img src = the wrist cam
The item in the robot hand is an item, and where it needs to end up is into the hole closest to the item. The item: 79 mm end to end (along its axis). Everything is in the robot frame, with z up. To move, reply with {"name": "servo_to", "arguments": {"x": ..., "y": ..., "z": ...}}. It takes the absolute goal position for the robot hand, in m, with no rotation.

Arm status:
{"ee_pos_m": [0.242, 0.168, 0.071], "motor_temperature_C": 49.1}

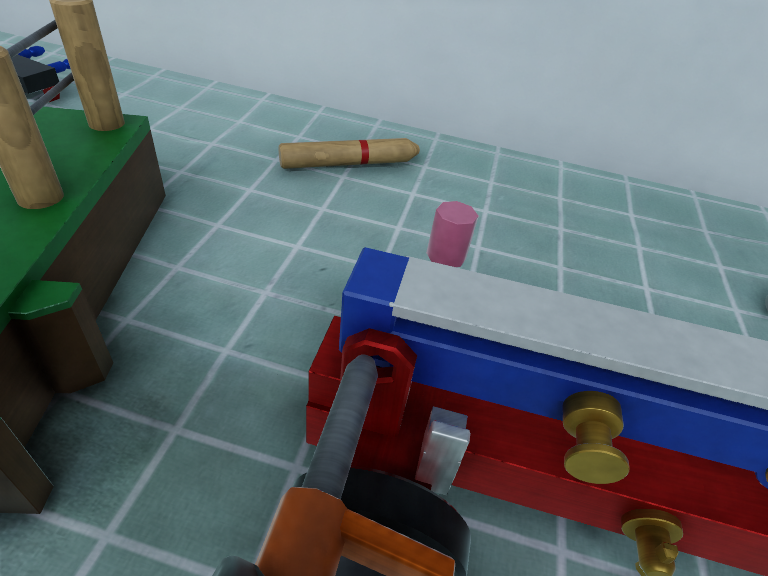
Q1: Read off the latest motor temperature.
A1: 49.1 C
